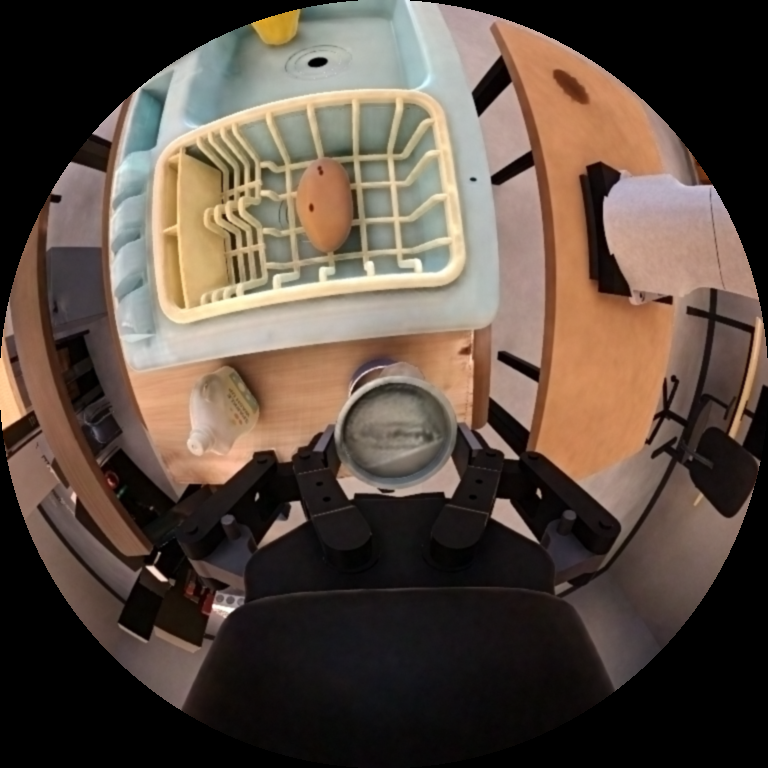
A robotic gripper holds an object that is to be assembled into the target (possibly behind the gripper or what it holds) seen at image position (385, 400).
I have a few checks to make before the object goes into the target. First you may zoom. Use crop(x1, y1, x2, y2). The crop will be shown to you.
crop(270, 250, 530, 510)
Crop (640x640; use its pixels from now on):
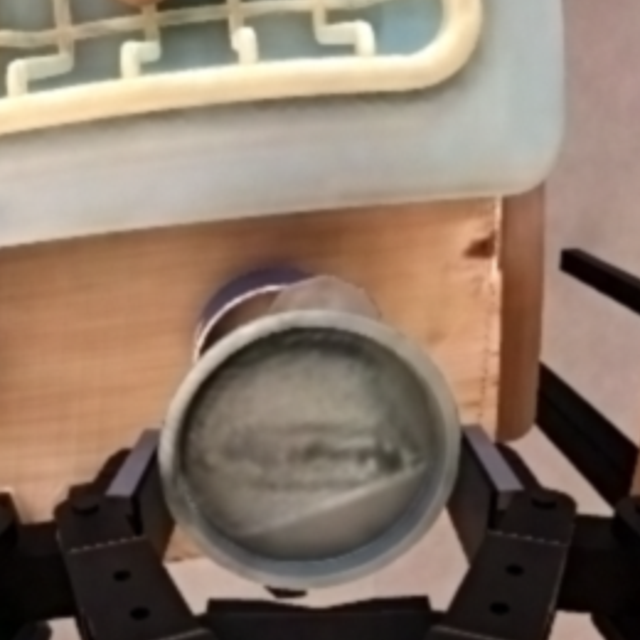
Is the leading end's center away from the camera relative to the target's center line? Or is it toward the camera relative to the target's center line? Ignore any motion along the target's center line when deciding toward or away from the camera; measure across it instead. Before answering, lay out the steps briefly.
Leading end at (309, 448), target at (283, 371)
Gap along the axis ≈ 79.9 mm
Pushed straight in, it lands at (272, 326)
Its miss has a component of 46.3 px toward the camera
Scale that way ≈ 2.72 px/mm
Offset = 46.3 / 2.72 = 17.0 mm
Final answer: toward
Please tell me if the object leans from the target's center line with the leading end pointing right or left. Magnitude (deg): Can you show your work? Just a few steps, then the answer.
Leading end at (309, 448)
10 mm back along its center line: (315, 466)
If it were straight, that would be at (316, 472)
The difference has a component of 0.0 px right
At about 4.78 px/mm, that's 0.0 / 4.78 = 0.0 mm
Its back end leans asin(0.0 / 10) = 0° that way
Final answer: 0 degrees
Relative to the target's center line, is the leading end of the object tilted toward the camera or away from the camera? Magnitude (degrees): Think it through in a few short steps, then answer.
If it were straight, the object would be seen about 32° from end-on
It's seen about 24° from end-on
Its back end leans 32 - 24 = 8° toward the camera, so its leading end points away from the camera
Final answer: 8 degrees away
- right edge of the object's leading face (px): (429, 410)
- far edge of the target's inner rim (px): (304, 442)
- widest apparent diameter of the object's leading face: 250 px
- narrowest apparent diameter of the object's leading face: 229 px
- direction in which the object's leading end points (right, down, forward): [-0.08, -0.22, 0.97]
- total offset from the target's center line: 17.1 mm
